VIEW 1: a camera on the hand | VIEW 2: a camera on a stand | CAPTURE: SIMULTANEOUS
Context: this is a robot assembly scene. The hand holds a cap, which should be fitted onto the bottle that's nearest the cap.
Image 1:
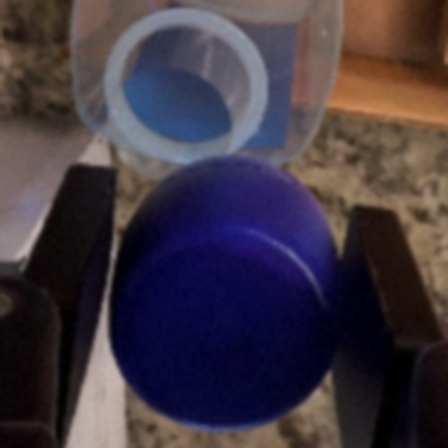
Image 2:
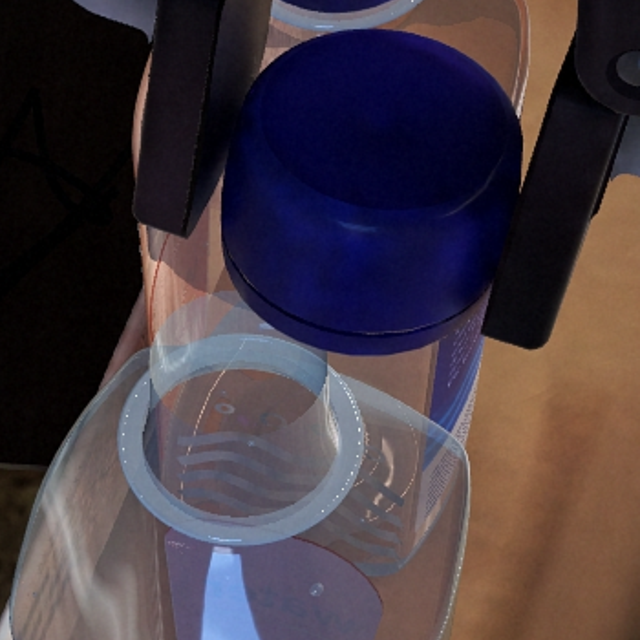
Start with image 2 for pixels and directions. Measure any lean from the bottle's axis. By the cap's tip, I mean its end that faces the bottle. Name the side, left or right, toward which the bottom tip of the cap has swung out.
left
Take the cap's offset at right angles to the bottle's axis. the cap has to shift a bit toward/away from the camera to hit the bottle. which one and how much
away, 6.5 mm
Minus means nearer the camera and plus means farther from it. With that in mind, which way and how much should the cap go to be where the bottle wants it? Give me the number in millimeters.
+6.5 mm
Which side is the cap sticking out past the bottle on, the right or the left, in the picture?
right
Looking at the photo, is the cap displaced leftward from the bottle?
No
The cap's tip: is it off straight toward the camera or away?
Toward, by 3.5°.
